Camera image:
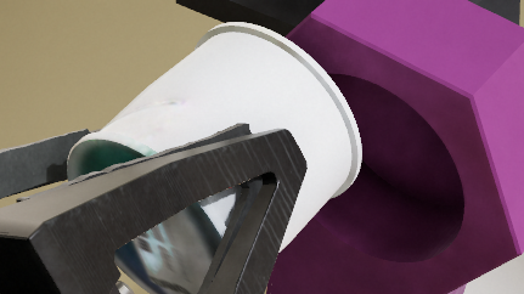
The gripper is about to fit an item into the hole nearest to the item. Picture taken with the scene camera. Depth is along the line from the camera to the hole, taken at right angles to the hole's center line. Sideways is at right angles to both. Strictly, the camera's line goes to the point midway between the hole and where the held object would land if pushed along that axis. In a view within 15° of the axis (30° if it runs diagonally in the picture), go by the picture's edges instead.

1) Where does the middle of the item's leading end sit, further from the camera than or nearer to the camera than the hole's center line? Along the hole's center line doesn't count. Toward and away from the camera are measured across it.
further

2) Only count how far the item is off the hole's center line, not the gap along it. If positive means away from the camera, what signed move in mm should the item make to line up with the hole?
-4 mm

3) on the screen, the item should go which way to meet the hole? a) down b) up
a

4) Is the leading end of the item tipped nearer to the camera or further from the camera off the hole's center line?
nearer

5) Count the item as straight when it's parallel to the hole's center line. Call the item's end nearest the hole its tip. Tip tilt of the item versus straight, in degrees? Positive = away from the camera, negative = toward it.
-5°
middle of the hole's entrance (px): (365, 171)
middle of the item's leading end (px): (277, 111)
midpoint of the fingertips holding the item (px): (203, 148)
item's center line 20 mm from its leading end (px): (223, 160)
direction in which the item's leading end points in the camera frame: [0.62, -0.60, 0.51]
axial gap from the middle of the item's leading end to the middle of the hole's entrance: 4 mm
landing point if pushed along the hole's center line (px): (285, 103)
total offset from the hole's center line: 25 mm
